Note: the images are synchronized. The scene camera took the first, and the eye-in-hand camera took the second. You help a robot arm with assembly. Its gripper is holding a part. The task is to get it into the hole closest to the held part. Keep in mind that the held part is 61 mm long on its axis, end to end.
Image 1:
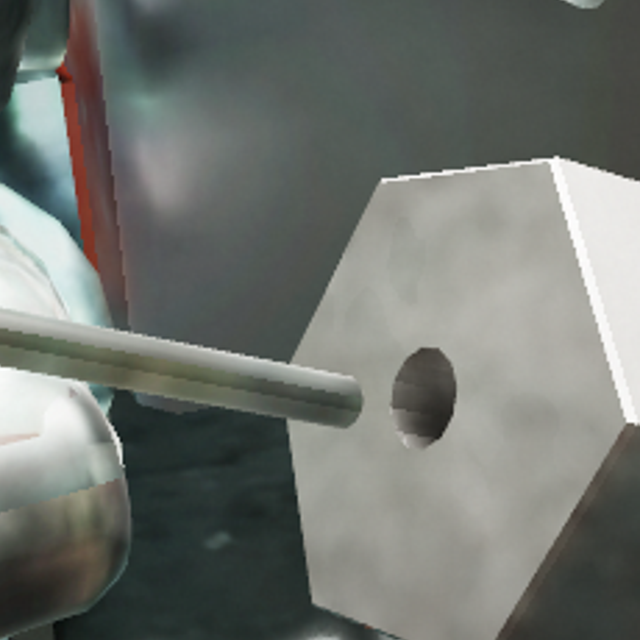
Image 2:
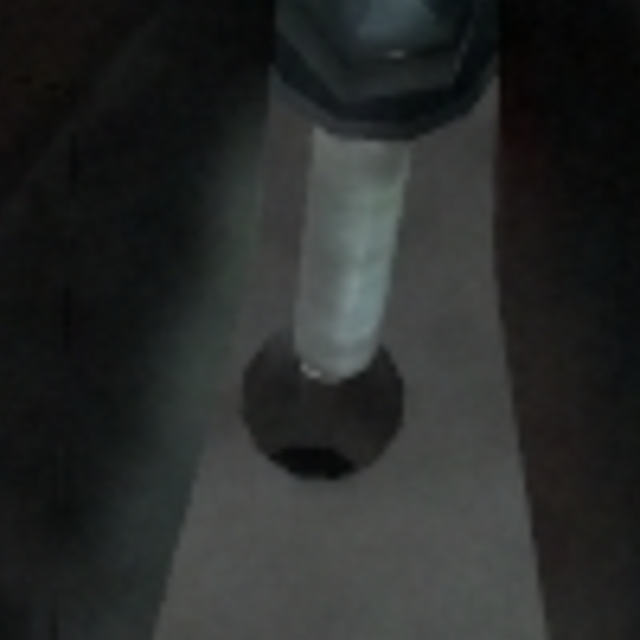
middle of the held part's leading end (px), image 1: (351, 403)
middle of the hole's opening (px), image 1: (422, 397)
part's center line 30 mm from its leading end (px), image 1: (11, 339)
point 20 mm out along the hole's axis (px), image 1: (214, 354)
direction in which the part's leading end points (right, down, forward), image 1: [0.90, 0.21, 0.38]
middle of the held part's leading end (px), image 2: (335, 340)
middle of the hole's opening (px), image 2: (322, 399)
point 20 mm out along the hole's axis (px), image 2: (334, 309)
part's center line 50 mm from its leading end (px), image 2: (374, 46)
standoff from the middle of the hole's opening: 6.6 mm
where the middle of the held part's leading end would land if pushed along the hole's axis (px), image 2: (331, 369)
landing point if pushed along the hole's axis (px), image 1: (417, 416)

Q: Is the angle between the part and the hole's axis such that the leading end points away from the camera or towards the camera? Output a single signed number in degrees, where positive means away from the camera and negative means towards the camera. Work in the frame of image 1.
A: 0

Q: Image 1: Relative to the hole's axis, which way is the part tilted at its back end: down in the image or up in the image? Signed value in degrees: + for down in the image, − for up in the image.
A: 0

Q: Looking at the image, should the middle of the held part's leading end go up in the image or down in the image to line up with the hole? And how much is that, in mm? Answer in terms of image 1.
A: up, 1.7 mm
